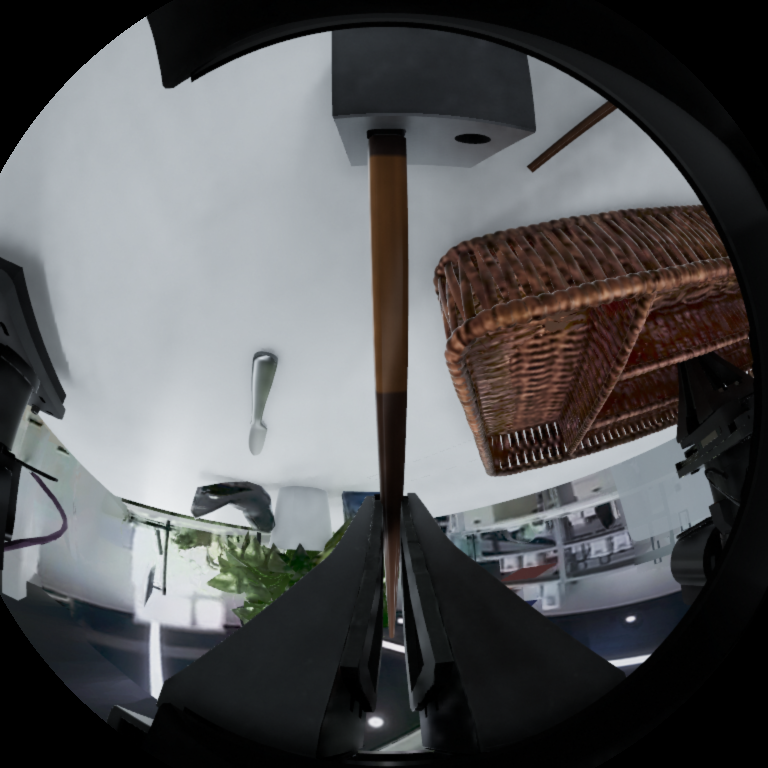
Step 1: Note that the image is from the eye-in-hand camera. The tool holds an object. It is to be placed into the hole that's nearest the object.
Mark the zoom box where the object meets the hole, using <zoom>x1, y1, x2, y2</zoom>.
<zoom>290, 80, 470, 260</zoom>
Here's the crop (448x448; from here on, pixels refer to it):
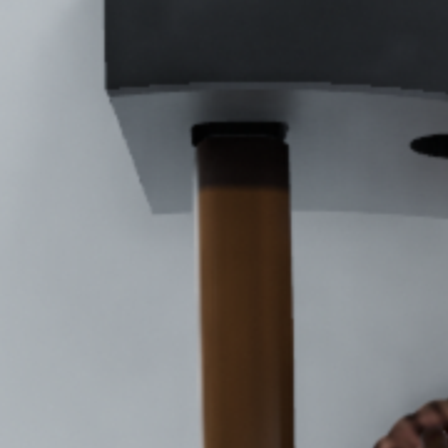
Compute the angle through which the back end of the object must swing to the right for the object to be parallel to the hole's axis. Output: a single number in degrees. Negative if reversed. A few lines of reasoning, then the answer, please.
Leading end at (239, 146)
10 mm back along its center line: (242, 251)
If it were straight, that would be at (243, 252)
The difference has a component of 1.6 px to the left
At about 12.09 px/mm, that's 1.6 / 12.09 = 0.1 mm
Its back end leans asin(0.1 / 10) = 1° that way, so its leading end points to the right
Answer: 1
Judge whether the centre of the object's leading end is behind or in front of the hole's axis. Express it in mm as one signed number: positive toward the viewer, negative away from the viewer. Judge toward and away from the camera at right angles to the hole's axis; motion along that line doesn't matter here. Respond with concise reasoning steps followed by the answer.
Leading end at (239, 146), hole at (238, 135)
Gap along the axis ≈ 1.8 mm
Pushed straight in, it lands at (238, 127)
Its miss has a component of 7.8 px toward the viewer
Scale that way ≈ 3.42 px/mm
Offset = 7.8 / 3.42 = 2.3 mm
Answer: 2.3
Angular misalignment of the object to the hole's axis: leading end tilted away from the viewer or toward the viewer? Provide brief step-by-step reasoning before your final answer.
If it were straight, the object would be seen about 72° from end-on
It's seen about 68° from end-on
Its back end leans 72 - 68 = 4° toward the viewer, so its leading end points away from the viewer
Answer: Away
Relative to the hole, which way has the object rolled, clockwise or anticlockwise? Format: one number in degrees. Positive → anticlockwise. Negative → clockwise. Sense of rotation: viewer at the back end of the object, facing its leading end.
-5
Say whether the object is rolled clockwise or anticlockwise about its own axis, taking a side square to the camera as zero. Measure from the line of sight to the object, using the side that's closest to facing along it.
Clockwise
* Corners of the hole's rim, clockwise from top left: (190, 122), (291, 121), (282, 148), (192, 150)
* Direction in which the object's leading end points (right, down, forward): [-0.02, -0.91, -0.41]
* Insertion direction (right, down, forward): [-0.03, -0.88, -0.48]
